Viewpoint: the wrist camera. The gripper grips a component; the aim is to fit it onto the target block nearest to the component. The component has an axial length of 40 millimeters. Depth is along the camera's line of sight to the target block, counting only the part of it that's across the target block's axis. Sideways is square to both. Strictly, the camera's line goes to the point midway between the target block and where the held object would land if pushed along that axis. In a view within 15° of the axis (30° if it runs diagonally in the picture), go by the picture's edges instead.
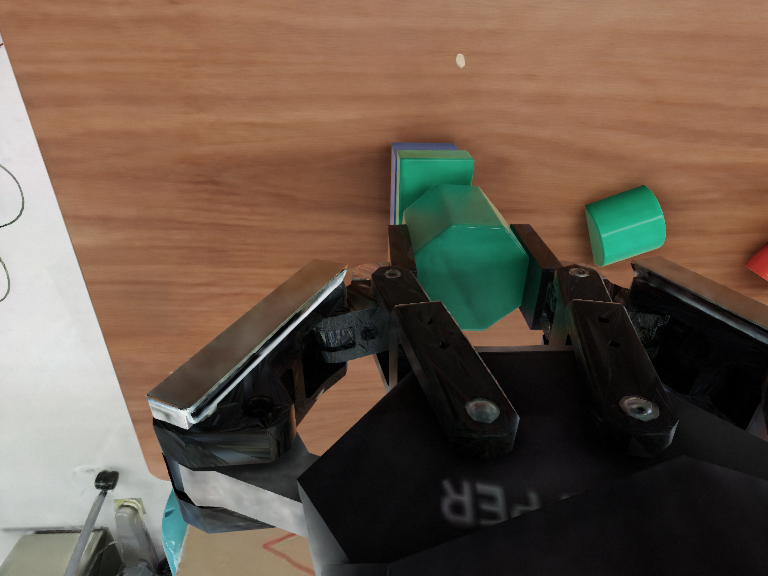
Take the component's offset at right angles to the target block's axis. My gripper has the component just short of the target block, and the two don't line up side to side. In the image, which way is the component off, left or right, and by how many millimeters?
Right, 6.8 mm
